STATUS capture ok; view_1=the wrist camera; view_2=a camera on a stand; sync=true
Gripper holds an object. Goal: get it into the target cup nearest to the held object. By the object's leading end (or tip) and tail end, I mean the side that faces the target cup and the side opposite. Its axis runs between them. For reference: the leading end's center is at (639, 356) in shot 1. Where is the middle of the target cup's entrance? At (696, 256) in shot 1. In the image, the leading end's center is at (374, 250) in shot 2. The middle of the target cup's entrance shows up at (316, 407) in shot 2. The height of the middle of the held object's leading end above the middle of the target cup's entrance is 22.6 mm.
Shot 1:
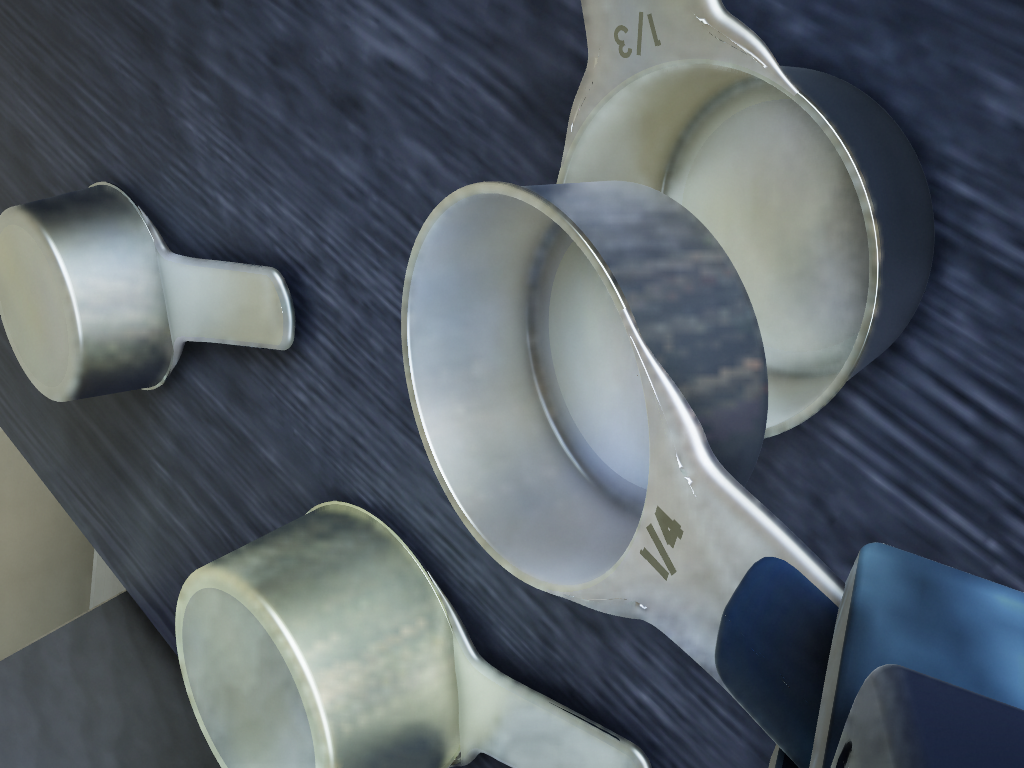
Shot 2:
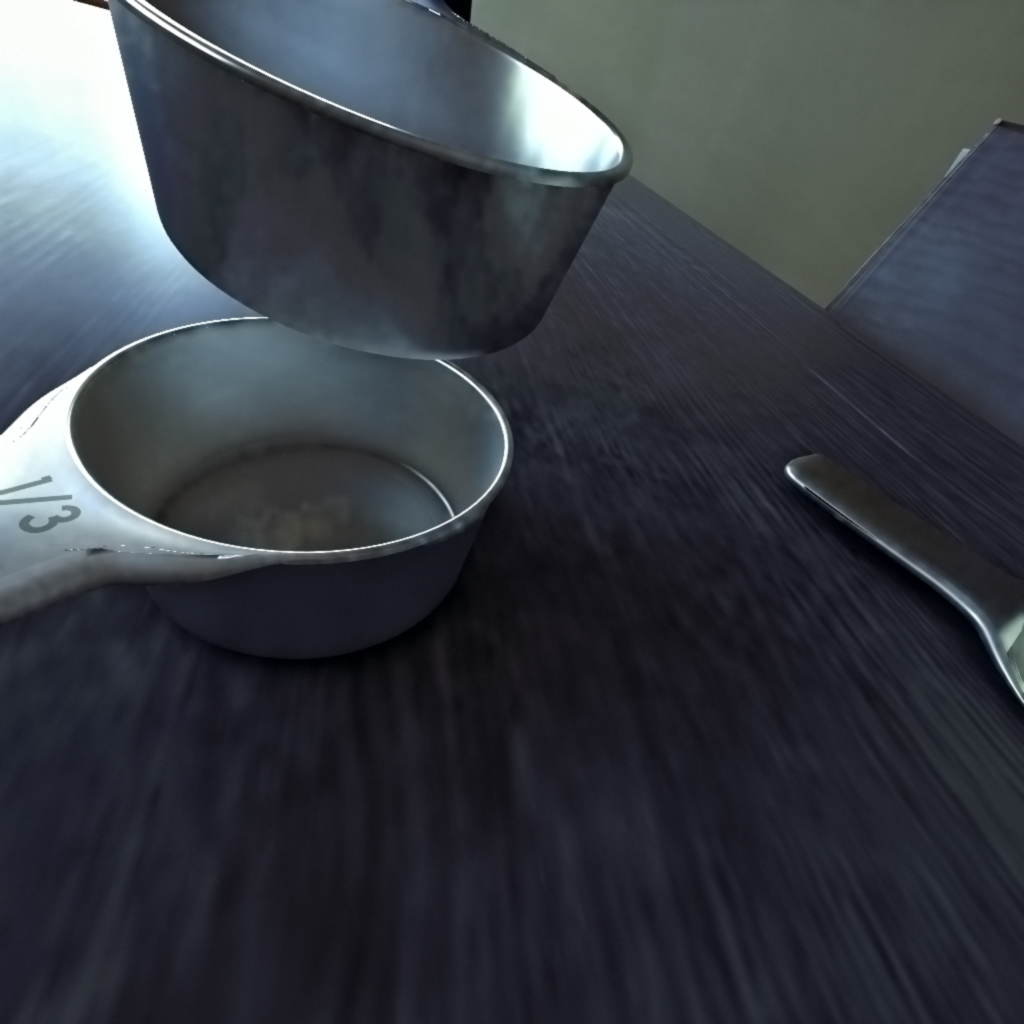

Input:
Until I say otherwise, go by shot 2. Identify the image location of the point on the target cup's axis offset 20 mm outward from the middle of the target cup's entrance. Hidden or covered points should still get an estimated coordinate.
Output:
(315, 283)

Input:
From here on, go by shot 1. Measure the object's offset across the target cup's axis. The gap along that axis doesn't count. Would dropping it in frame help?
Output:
No

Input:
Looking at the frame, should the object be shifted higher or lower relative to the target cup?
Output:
Higher

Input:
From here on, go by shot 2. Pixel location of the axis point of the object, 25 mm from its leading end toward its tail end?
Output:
(405, 46)

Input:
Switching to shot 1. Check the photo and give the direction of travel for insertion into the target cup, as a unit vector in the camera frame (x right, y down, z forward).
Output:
[0.69, -0.25, 0.67]

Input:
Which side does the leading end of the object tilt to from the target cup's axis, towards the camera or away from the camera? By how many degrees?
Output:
towards, 9.1 degrees

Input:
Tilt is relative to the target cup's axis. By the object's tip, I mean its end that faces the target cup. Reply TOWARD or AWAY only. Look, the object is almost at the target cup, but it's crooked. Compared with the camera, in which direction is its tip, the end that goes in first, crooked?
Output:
TOWARD

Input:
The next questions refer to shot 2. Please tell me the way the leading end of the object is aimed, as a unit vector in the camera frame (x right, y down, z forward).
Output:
[-0.33, 0.62, 0.71]

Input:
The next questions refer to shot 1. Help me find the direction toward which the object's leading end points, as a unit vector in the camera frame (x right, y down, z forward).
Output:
[0.80, -0.23, 0.55]

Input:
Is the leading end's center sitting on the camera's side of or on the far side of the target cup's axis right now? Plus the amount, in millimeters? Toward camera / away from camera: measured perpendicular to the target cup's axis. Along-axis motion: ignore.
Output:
camera's side, 0.6 mm

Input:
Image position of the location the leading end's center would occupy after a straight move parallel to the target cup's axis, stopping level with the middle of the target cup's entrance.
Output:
(722, 324)

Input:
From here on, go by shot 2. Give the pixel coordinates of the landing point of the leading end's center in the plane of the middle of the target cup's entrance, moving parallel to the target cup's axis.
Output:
(366, 382)

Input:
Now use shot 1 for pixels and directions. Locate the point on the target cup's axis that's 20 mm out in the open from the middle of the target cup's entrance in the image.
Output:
(621, 279)

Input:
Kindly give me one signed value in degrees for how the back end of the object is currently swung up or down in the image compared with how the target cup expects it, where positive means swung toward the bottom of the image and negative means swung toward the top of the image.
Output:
-3.2°

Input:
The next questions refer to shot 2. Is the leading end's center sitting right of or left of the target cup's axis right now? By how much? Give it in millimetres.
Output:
right, 7.9 mm

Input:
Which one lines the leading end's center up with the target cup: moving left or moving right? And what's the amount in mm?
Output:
left, 7.9 mm
